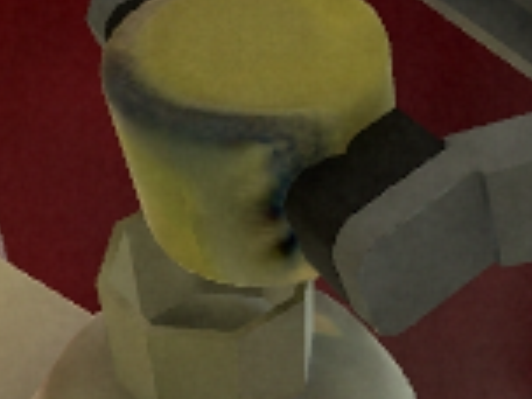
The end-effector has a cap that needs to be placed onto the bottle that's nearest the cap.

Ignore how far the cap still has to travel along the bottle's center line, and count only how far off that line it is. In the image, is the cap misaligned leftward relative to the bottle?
No
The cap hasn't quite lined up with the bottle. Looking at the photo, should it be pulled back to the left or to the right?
It should be pulled back to the left.
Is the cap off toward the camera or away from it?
away
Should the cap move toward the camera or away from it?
toward
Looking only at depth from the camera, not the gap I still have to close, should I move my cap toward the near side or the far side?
Toward the near side.
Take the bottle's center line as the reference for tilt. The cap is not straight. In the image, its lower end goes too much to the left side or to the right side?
right
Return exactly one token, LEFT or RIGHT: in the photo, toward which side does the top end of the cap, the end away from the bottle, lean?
LEFT
